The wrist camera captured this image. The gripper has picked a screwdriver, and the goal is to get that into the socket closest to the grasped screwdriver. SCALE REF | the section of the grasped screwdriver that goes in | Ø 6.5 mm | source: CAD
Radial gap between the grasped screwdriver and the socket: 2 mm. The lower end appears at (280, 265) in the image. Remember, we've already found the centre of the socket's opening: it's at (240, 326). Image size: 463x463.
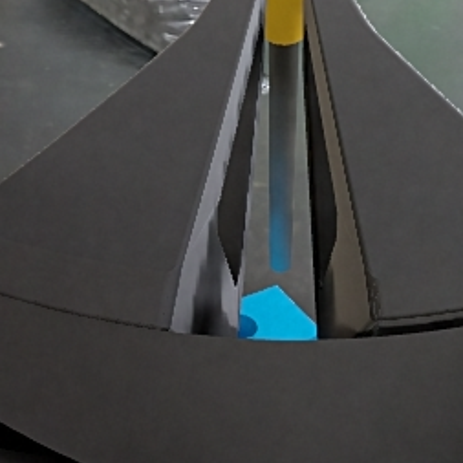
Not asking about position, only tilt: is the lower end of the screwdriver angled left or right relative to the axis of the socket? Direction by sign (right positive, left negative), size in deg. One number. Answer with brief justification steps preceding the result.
Lower end at (280, 265)
50 mm back along its center line: (282, 166)
If it were straight, that would be at (313, 150)
The difference has a component of 26.6 px left
At about 3.85 px/mm, that's 26.6 / 3.85 = 6.9 mm
Its top leans asin(6.9 / 50) = 8° that way, so its lower end points right
Answer: 8

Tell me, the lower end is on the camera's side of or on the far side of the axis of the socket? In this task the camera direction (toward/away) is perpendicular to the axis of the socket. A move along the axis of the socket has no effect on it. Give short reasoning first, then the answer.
Lower end at (280, 265), socket at (240, 326)
Gap along the axis ≈ 23.5 mm
Pushed straight in, it lands at (268, 305)
Its miss has a component of 26.5 px away from the camera
Scale that way ≈ 2.19 px/mm
Offset = 26.5 / 2.19 = 12.1 mm
Answer: far side

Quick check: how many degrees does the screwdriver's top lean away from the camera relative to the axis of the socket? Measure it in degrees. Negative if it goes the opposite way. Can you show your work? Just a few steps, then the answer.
If it were straight, the screwdriver would be seen about 42° from end-on
It's seen about 33° from end-on
Its top leans 42 - 33 = 9° towards the camera, so its lower end points away from the camera
Answer: -9
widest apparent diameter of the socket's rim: 34 px
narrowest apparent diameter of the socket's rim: 24 px
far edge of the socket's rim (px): (244, 314)
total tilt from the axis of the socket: 13°
